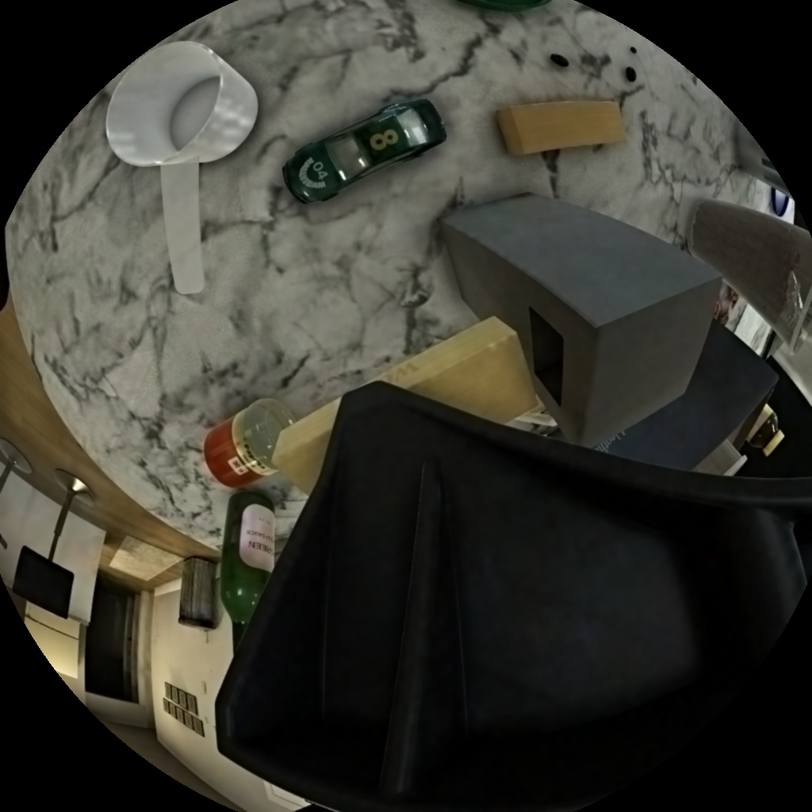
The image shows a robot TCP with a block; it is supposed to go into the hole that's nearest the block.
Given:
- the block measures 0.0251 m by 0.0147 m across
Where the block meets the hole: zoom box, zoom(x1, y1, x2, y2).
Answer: zoom(230, 130, 620, 520)
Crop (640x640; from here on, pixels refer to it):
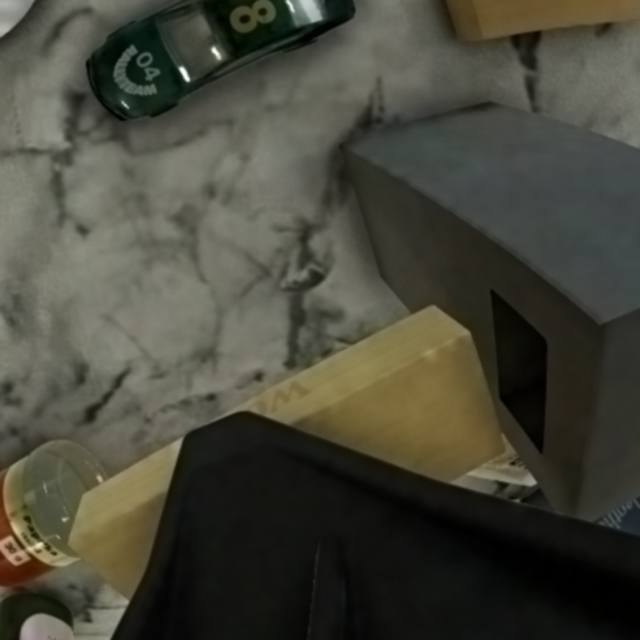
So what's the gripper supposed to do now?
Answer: Swing the block's tail end 5° toward the top of the picture and 3° to the near side, pivoting on its leading end. Twist it 13° clockwise, as seen from its tail end. Shift the block 3 mm toward the bottom of the picture and 4 mm to the far side. Then slide it straight in.
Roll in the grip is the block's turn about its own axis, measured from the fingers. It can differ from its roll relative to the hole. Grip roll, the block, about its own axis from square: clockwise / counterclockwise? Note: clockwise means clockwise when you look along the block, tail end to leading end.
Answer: Counterclockwise
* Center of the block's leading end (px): x=472, y=378
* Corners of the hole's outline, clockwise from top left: x=489, y=286, x=547, y=340, x=542, y=456, x=499, y=398
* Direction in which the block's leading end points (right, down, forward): [0.88, -0.45, -0.15]
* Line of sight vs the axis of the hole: 68°
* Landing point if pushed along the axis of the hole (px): x=521, y=358
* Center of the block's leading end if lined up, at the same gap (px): x=472, y=394
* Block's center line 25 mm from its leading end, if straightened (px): x=339, y=433
